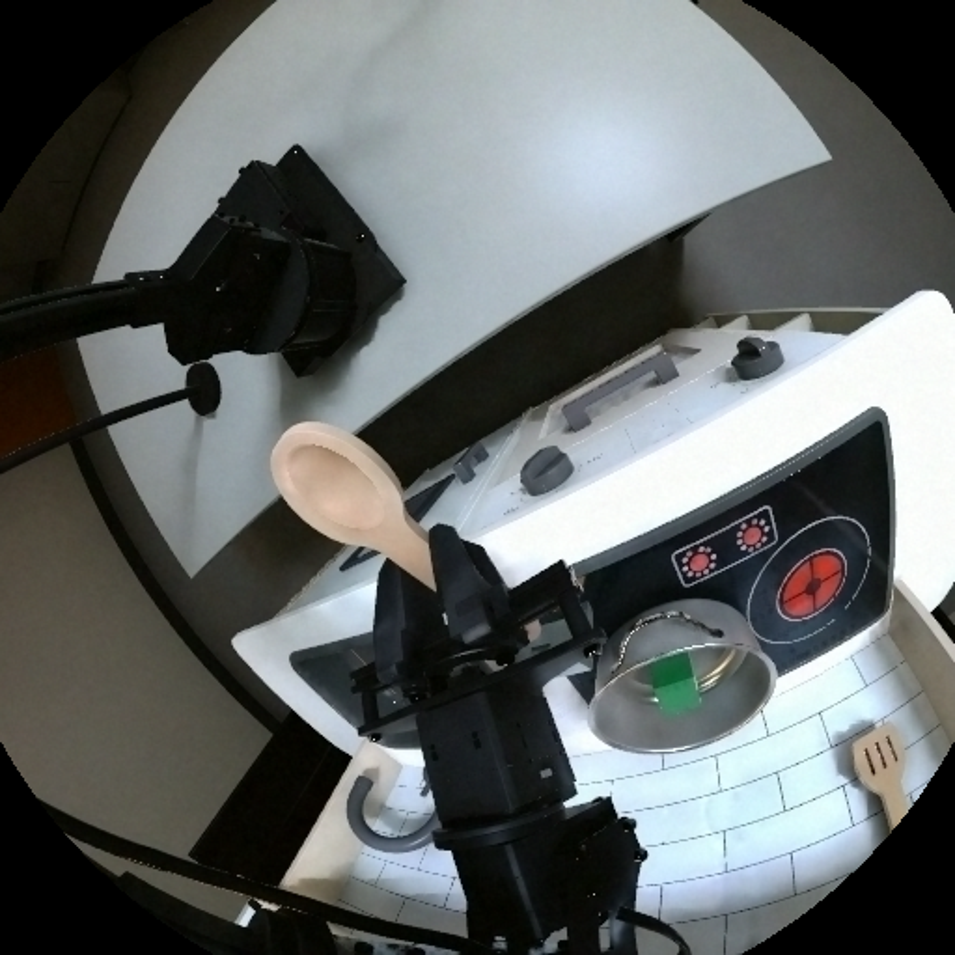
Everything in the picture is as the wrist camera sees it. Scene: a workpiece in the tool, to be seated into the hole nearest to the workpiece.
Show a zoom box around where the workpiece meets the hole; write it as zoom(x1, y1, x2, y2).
zoom(440, 540, 630, 730)
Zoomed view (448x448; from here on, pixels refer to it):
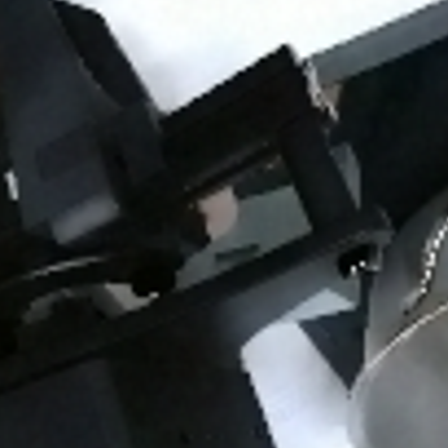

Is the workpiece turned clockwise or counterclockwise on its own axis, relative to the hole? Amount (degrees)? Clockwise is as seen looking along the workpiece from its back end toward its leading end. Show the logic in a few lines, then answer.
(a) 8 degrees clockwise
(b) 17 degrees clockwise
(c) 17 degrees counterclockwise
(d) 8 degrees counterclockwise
Across its leading end, its midline runs from [193, 235] to [232, 213]
Matched to the hole, that would run from [193, 229] to [233, 218]
So it's rolled about 17° counterclockwise
Answer: c
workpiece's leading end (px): [212, 224]
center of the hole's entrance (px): [219, 244]
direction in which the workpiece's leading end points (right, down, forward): [0.60, 0.63, 0.49]
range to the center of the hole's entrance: 21.4 cm
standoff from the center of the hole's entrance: 9.7 mm
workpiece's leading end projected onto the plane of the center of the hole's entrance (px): [233, 236]
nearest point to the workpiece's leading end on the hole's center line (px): [198, 232]
